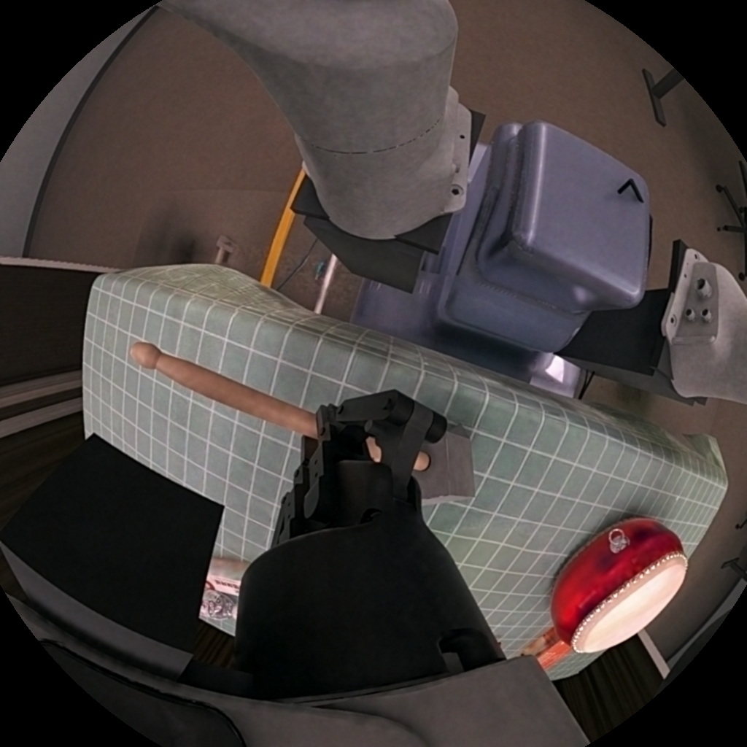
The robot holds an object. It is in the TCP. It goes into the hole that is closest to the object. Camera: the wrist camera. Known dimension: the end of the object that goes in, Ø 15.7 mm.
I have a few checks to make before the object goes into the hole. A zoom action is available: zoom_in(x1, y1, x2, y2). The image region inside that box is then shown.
zoom_in(370, 410, 470, 510)
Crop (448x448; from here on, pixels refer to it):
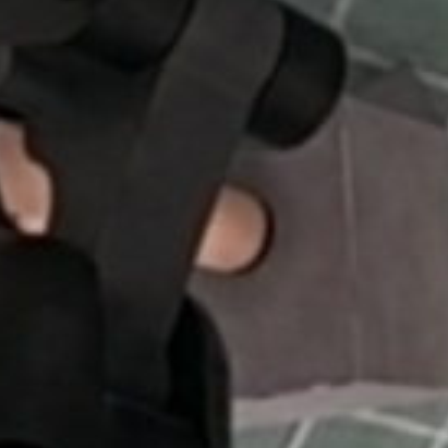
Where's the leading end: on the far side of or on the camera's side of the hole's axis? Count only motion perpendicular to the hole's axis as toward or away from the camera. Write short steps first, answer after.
Leading end at (242, 234), hole at (243, 233)
Gap along the axis ≈ 2.1 mm
Pushed straight in, it lands at (249, 235)
Its miss has a component of 6.4 px towards the camera
Scale that way ≈ 3.57 px/mm
Offset = 6.4 / 3.57 = 1.8 mm
Final answer: Camera's side
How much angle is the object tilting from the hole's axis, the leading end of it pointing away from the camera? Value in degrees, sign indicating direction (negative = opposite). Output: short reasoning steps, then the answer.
If it were straight, the object would be seen about 45° from end-on
It's seen about 43° from end-on
Its rear end leans 45 - 43 = 2° towards the camera, so its leading end points away from the camera
Final answer: 2
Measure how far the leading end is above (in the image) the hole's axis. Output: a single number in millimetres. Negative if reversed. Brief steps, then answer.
Leading end at (242, 234), hole at (243, 233)
Gap along the axis ≈ 2.1 mm
Pushed straight in, it lands at (249, 235)
Its miss has a component of 1.2 px down in the image
Scale that way ≈ 5.01 px/mm
Offset = 1.2 / 5.01 = 0.2 mm
Final answer: -0.2
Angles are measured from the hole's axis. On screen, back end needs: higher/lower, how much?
Lower, 3°
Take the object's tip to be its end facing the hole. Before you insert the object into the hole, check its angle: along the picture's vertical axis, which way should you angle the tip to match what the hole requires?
Up
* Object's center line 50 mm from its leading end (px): (51, 175)
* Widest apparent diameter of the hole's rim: 84 px
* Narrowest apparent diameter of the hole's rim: 60 px
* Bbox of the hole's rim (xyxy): [213, 191, 274, 275]
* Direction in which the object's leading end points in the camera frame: [0.76, 0.39, 0.52]
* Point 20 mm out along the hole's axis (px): (170, 217)
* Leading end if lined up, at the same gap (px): (236, 231)
